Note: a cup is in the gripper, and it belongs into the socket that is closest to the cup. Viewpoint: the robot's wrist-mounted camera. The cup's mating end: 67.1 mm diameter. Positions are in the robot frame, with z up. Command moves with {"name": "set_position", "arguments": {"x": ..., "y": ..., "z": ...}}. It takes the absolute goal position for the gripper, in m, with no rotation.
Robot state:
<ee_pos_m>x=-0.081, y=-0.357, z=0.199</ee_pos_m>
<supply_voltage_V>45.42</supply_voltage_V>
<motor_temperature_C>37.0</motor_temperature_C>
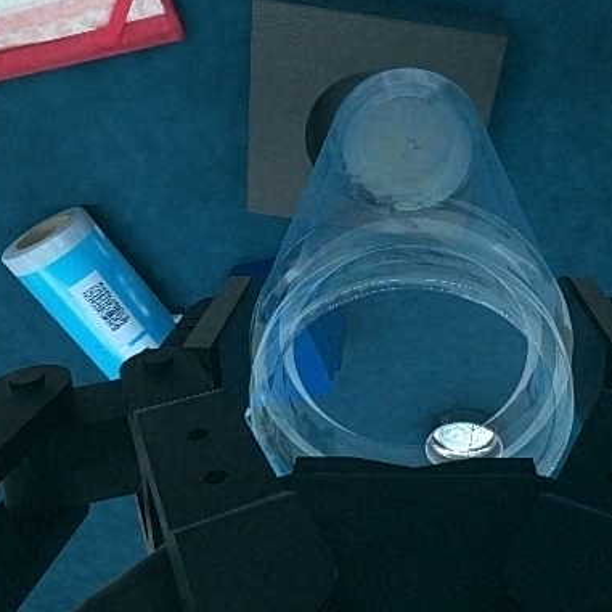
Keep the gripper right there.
{"name": "set_position", "arguments": {"x": -0.081, "y": -0.357, "z": 0.199}}
